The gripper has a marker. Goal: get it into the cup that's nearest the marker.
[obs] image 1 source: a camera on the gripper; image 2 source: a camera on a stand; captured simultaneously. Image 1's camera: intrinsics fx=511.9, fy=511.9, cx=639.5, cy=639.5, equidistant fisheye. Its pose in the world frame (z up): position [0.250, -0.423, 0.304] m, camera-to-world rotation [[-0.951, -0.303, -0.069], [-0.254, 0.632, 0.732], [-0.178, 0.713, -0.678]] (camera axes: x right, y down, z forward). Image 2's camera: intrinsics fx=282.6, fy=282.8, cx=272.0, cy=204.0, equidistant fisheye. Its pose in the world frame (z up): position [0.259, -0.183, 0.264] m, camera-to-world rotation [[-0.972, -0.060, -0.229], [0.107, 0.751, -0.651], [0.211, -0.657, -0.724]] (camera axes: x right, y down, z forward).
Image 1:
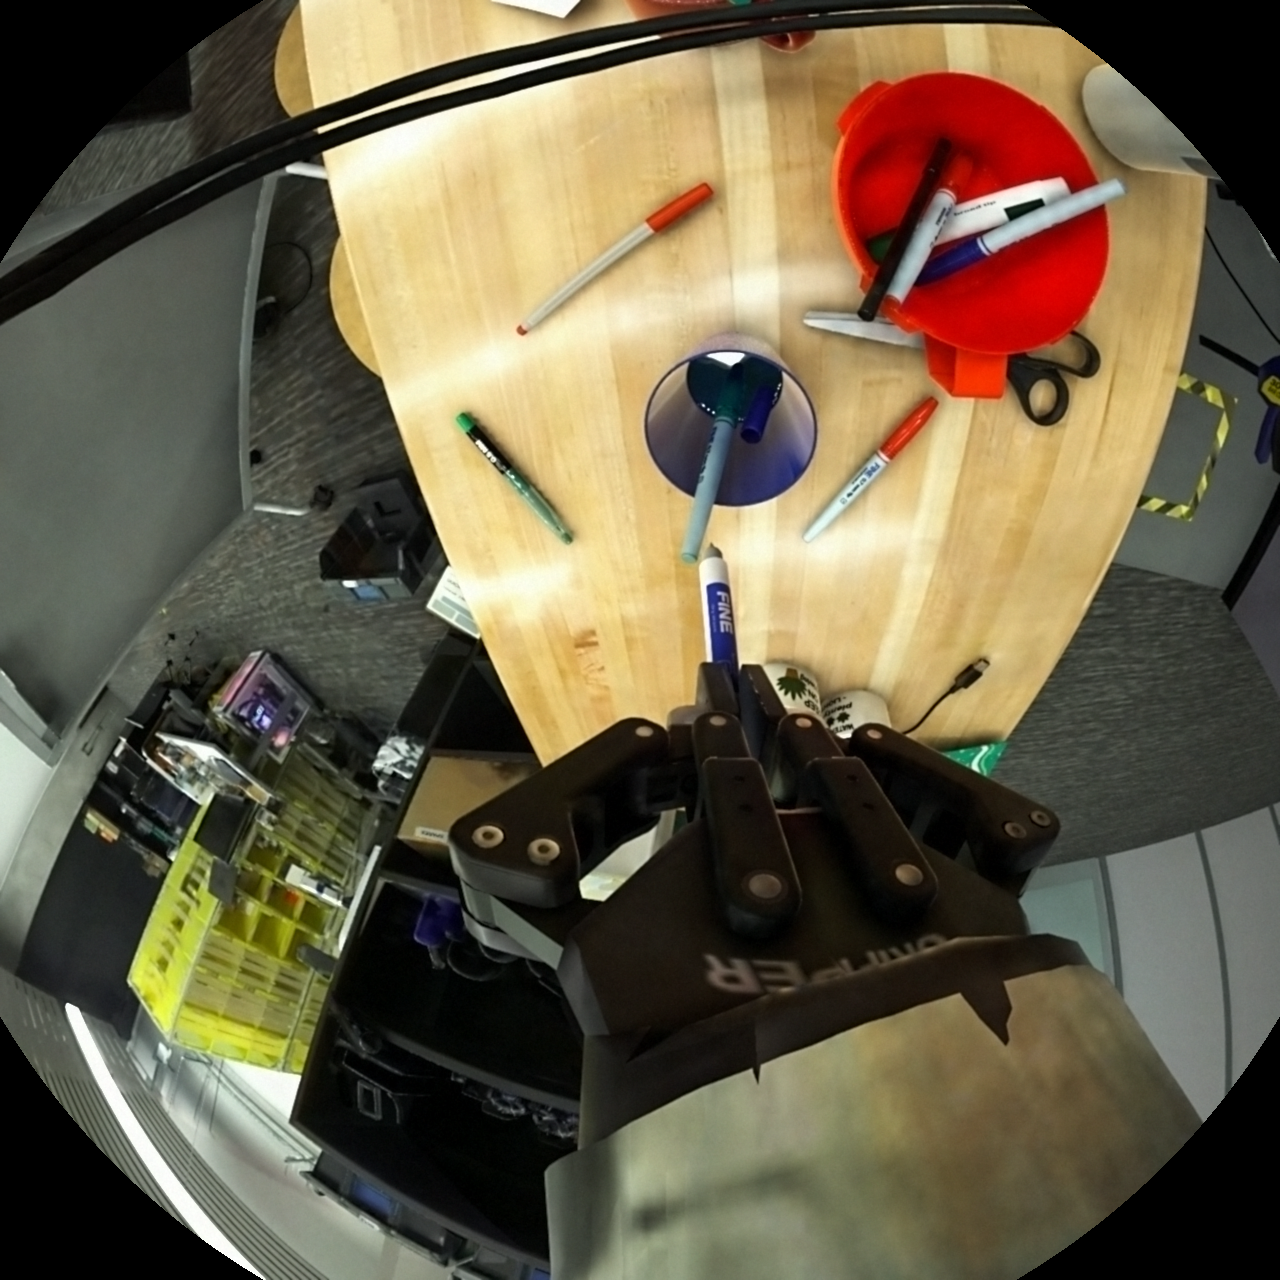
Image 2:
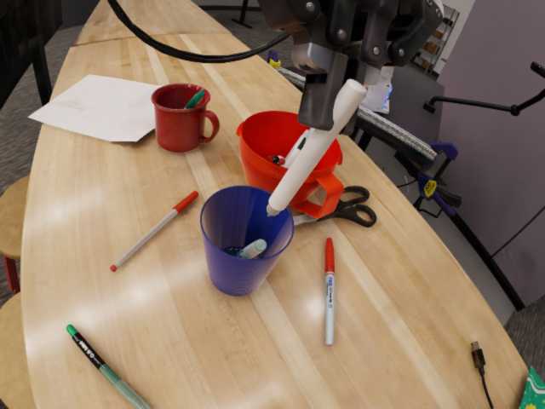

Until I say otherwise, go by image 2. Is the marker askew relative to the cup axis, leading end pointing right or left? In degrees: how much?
11° left

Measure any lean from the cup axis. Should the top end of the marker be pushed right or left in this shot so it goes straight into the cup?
Left.

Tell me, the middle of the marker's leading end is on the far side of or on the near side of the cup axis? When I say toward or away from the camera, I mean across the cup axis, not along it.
Near side

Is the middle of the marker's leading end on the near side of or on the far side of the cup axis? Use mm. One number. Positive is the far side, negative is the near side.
-29.9

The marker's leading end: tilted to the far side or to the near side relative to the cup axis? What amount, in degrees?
1° to the far side

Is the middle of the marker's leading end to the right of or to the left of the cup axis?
Right

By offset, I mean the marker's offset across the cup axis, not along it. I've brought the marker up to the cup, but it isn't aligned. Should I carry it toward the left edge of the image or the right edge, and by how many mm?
The left edge, 13.9 mm

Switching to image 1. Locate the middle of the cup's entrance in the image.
(730, 433)

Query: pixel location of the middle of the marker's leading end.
(711, 542)

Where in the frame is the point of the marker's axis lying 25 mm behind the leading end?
(715, 585)

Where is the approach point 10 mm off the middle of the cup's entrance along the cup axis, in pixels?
(729, 441)

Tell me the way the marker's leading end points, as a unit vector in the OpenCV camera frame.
[0.02, -0.80, 0.60]

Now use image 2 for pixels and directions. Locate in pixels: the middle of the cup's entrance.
(248, 219)

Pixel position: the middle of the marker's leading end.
(268, 216)

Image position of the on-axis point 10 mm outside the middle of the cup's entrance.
(249, 211)

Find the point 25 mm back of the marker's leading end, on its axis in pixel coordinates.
(283, 193)

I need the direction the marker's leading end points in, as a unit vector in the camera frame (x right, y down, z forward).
[-0.39, 0.58, 0.72]

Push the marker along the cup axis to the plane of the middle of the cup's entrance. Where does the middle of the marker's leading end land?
(256, 252)

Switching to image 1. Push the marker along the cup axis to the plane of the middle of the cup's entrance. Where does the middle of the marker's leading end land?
(717, 492)
